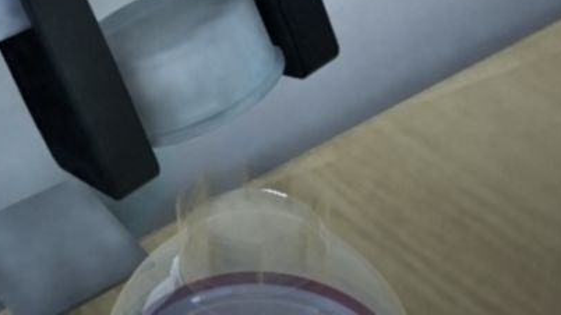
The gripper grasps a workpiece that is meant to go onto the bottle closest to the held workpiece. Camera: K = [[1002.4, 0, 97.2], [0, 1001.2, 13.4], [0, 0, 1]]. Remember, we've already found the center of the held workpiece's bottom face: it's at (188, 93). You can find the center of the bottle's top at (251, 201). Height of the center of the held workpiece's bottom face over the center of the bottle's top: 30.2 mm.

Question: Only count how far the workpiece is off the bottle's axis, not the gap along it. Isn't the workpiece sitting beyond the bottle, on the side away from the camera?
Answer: No

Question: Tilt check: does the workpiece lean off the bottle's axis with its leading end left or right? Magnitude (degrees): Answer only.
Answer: 17 degrees right

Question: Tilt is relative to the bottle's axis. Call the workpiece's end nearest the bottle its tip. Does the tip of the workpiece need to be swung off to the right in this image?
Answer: No.

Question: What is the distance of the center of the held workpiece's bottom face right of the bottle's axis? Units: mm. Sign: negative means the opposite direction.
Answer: -8.8

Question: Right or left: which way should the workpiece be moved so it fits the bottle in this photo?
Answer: right

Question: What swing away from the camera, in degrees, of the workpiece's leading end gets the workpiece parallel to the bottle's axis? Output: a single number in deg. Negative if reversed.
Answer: +13
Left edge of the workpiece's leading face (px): (95, 125)
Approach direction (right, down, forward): [0.11, 0.84, 0.54]
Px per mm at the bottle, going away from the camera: 4.2
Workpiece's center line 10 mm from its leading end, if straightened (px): (183, 36)
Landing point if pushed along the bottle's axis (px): (200, 242)
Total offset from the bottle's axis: 12.4 mm
